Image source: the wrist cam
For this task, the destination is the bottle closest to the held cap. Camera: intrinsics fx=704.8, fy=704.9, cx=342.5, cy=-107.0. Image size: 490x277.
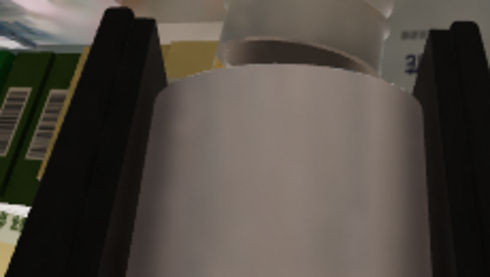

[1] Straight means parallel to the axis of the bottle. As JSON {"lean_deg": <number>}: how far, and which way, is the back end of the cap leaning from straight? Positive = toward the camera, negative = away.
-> {"lean_deg": 4}

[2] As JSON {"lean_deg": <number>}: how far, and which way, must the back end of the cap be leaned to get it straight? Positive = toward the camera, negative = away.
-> {"lean_deg": -4}

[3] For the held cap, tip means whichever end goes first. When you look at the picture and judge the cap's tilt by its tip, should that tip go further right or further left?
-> The tip should go further right.

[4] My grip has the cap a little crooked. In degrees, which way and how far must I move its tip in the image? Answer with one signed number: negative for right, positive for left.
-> -7°

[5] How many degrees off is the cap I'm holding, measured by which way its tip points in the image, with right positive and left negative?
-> -7°
